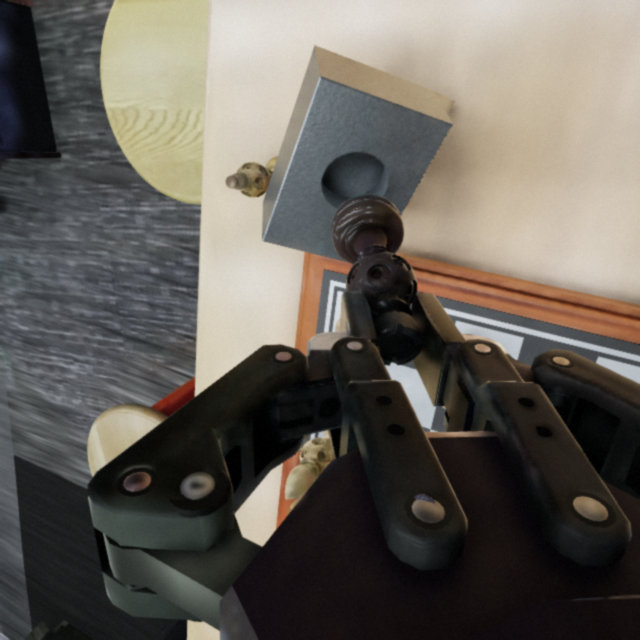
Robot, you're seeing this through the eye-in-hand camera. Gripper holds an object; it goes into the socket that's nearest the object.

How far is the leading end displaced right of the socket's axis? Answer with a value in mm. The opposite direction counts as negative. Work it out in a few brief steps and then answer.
Leading end at (365, 224), socket at (354, 183)
Gap along the axis ≈ 26.7 mm
Pushed straight in, it lands at (357, 191)
Its miss has a component of 1.4 px right
Scale that way ≈ 2.16 px/mm
Offset = 1.4 / 2.16 = 0.6 mm
So: 0.6

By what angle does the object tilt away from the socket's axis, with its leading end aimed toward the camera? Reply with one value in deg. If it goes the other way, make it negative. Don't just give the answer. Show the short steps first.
Leading end at (365, 224)
50 mm back along its center line: (382, 294)
If it were straight, that would be at (383, 305)
The difference has a component of 10.7 px toward the camera
At about 1.96 px/mm, that's 10.7 / 1.96 = 5.5 mm
Its back end leans asin(5.5 / 50) = 6° that way, so its leading end points away from the camera
So: -6

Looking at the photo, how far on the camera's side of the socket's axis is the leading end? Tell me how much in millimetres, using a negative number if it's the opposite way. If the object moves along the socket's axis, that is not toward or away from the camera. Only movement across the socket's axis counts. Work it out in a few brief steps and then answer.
Leading end at (365, 224), socket at (354, 183)
Gap along the axis ≈ 26.7 mm
Pushed straight in, it lands at (357, 191)
Its miss has a component of 8.3 px away from the camera
Scale that way ≈ 1.87 px/mm
Offset = 8.3 / 1.87 = 4.4 mm
So: -4.4
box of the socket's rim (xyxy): [321, 152, 388, 212]
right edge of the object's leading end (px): (400, 216)
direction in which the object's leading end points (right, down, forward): [-0.05, -0.64, 0.76]
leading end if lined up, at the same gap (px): (362, 216)
